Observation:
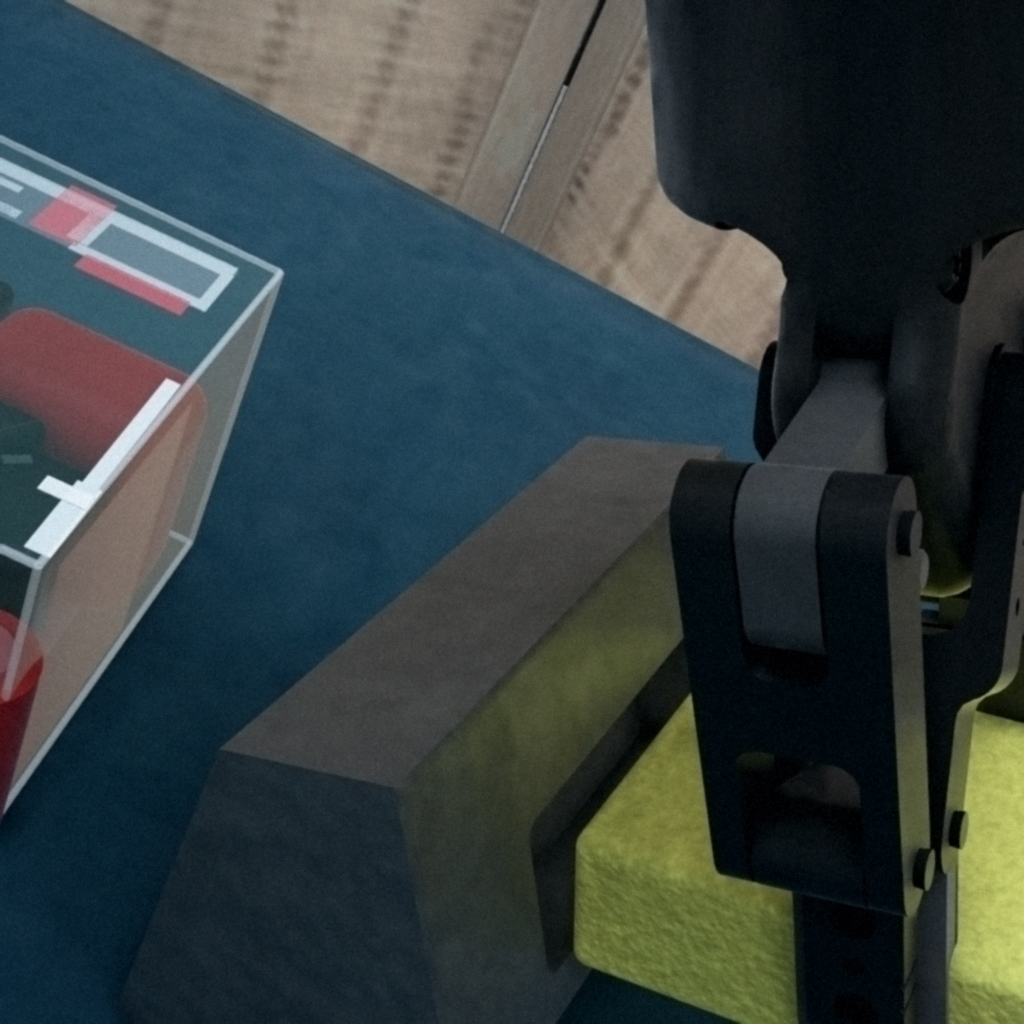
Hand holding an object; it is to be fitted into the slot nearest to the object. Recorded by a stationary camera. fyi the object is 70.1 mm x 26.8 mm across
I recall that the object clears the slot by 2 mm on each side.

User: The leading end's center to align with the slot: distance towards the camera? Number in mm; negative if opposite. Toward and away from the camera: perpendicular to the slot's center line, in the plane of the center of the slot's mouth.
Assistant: 0.8

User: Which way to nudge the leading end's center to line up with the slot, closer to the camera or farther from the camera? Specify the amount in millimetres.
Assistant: Closer, 0.8 mm

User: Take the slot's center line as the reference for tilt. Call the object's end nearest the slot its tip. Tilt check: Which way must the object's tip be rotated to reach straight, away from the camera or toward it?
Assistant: The tip must be rotated 5° away from the camera.

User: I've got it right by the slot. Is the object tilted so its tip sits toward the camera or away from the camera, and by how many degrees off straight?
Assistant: Tip toward the camera, 5°

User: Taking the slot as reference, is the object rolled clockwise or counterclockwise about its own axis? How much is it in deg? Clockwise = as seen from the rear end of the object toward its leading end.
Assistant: Clockwise, 1°

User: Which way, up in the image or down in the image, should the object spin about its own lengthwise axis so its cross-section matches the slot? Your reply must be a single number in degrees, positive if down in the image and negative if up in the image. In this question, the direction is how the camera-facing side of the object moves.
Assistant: 1

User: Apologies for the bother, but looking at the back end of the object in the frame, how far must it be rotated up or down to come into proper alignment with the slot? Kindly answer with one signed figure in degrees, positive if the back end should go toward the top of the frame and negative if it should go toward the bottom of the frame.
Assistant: +6°

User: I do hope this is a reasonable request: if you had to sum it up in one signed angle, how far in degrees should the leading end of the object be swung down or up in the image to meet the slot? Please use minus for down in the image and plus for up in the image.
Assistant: -6°

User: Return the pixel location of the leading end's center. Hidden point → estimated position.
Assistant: (655, 786)

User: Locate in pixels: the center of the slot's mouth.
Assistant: (634, 780)

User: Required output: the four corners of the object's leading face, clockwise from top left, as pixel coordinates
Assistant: (729, 635), (721, 746), (568, 963), (570, 836)

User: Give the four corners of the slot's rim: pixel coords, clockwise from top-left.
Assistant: (705, 610), (716, 743), (549, 982), (527, 828)

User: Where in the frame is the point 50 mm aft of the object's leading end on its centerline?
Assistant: (934, 873)

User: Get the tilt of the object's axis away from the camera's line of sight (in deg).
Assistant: 73°

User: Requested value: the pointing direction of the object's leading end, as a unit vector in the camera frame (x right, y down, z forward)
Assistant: [-0.88, -0.21, 0.42]

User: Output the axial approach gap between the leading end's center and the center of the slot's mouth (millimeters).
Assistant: 3.9 mm

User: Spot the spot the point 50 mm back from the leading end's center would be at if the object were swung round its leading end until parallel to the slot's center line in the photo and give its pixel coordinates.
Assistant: (936, 842)

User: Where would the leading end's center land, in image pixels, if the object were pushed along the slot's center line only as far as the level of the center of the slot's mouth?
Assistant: (635, 782)

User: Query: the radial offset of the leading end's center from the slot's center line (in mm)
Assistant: 0.8 mm

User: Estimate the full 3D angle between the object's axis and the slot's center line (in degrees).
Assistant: 7°
